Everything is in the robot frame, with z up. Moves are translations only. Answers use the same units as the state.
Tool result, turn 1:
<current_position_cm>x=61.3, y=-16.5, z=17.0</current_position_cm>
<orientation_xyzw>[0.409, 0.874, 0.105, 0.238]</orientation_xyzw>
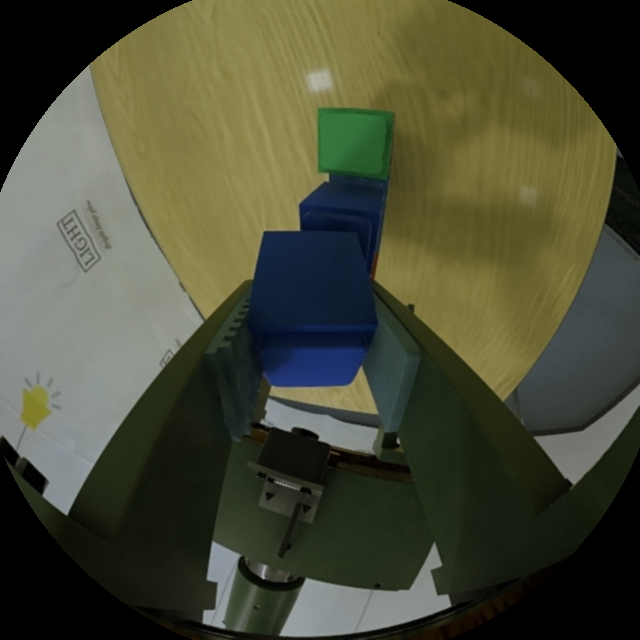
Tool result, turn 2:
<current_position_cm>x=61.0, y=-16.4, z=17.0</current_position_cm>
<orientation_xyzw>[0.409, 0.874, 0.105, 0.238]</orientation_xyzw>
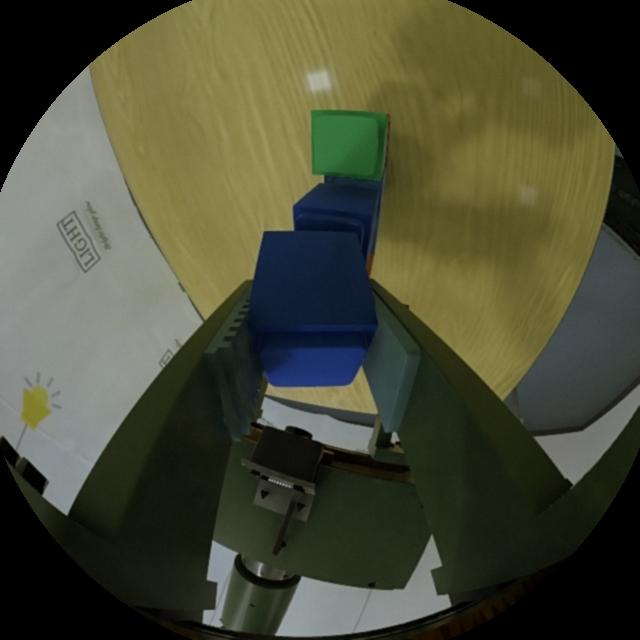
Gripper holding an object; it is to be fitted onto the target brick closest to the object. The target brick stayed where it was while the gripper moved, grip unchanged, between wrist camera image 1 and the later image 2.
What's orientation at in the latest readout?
[0.409, 0.874, 0.105, 0.238]
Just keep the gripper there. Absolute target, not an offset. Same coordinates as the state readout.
x=61.0, y=-16.4, z=17.0
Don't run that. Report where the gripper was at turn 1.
x=61.3, y=-16.5, z=17.0
